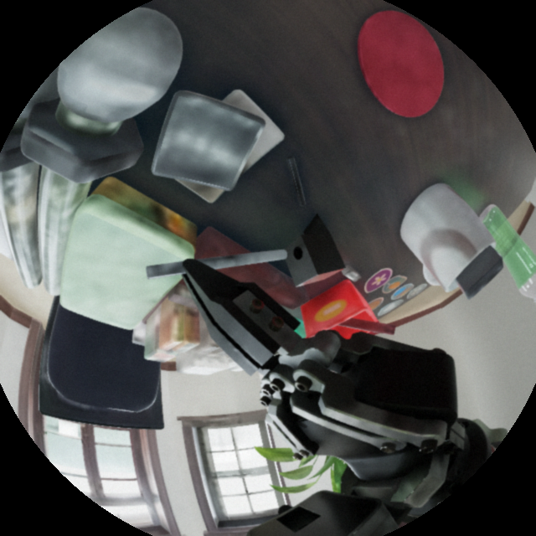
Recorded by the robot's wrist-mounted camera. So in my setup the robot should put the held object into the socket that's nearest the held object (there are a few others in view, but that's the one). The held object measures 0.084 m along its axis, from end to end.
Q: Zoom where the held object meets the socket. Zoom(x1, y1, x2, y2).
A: zoom(220, 210, 320, 310)
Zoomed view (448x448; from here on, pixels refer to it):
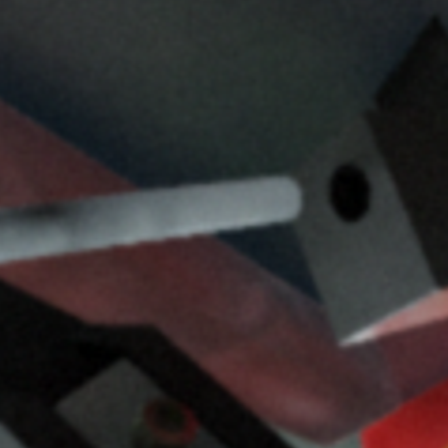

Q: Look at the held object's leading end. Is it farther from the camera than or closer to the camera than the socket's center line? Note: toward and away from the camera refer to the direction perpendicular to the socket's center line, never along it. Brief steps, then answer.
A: Leading end at (289, 197), socket at (349, 193)
Gap along the axis ≈ 8.4 mm
Pushed straight in, it lands at (331, 192)
Its miss has a component of 17.5 px farther from the camera
Scale that way ≈ 4.55 px/mm
Offset = 17.5 / 4.55 = 3.8 mm
Answer: Farther

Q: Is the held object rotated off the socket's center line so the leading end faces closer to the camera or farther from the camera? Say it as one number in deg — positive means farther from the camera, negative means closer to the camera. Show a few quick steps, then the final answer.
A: Leading end at (289, 197)
30 mm back along its center line: (109, 220)
If it were straight, that would be at (108, 220)
The difference has a component of 0.8 px closer to the camera
At about 3.75 px/mm, that's 0.8 / 3.75 = 0.2 mm
Its back end leans asin(0.2 / 30) = 0° that way
Answer: 0

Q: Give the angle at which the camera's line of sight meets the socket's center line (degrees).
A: 46°

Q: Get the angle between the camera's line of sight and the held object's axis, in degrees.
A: 50°

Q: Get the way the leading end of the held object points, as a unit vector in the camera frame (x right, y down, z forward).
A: [0.81, -0.13, 0.58]

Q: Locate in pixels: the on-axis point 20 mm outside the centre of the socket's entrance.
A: (242, 206)
